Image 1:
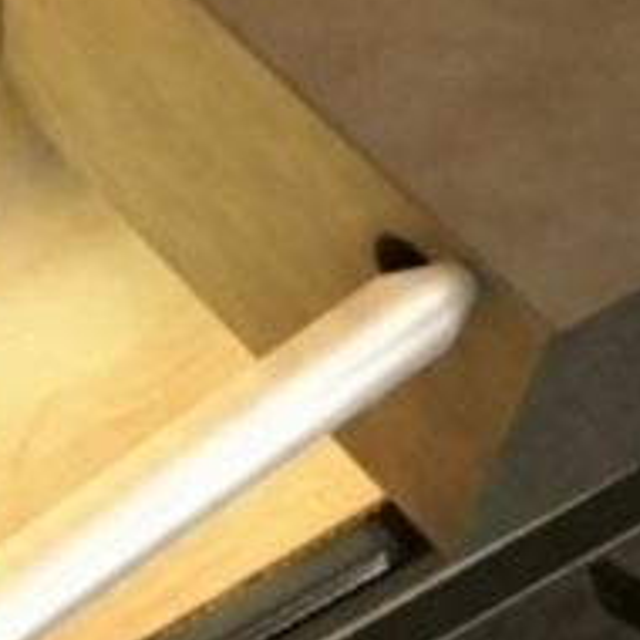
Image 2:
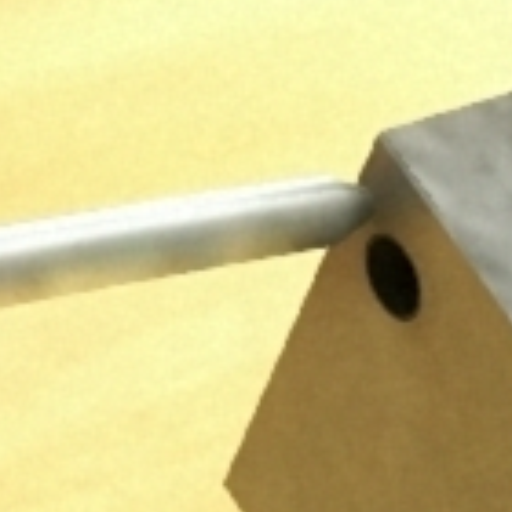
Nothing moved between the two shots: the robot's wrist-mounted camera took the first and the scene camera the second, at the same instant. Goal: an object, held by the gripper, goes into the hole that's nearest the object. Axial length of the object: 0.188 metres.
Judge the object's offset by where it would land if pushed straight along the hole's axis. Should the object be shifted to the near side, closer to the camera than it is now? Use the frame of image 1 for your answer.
No

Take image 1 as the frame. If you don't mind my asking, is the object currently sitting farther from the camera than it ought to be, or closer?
closer

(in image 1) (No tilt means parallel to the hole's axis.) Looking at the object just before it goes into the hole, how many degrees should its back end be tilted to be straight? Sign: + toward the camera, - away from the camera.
-7°

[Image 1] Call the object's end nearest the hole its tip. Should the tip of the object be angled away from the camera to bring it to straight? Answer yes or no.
no

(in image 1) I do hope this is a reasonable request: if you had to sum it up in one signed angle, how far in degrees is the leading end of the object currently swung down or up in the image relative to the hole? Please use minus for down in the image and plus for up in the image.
+6°
